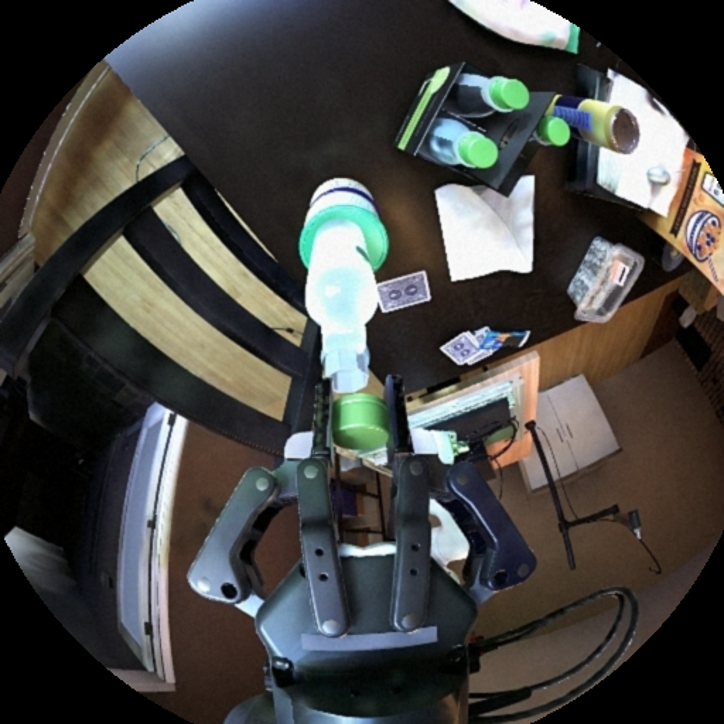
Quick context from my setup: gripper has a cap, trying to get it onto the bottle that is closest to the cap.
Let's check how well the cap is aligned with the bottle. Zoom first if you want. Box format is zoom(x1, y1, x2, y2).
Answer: zoom(270, 310, 420, 460)
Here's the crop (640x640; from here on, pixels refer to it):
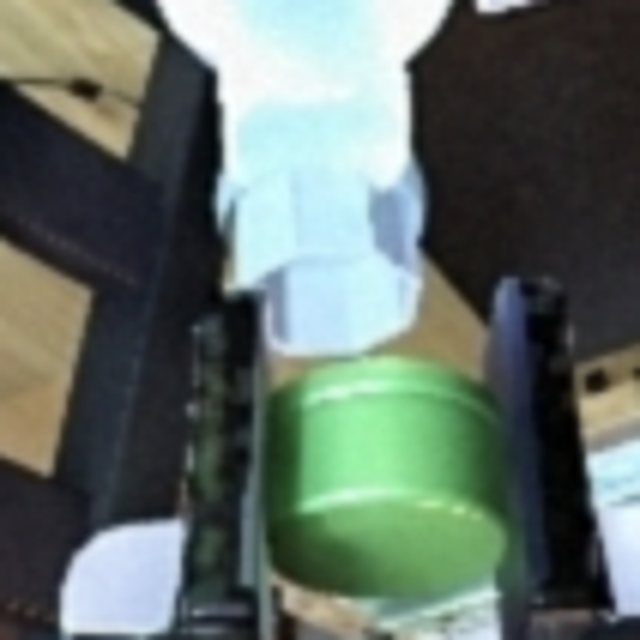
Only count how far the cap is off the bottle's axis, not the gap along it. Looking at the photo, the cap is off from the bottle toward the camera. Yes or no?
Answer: No
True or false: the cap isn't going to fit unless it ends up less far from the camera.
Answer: True
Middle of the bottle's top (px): [327, 303]
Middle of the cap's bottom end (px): [381, 425]
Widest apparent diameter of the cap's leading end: 244 px
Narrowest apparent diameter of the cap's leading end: 124 px
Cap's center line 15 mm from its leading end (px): [384, 546]
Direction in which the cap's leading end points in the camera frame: [-0.03, -0.76, 0.65]
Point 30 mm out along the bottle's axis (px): [344, 541]
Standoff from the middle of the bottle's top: 14 mm
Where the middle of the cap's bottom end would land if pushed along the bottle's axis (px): [371, 324]
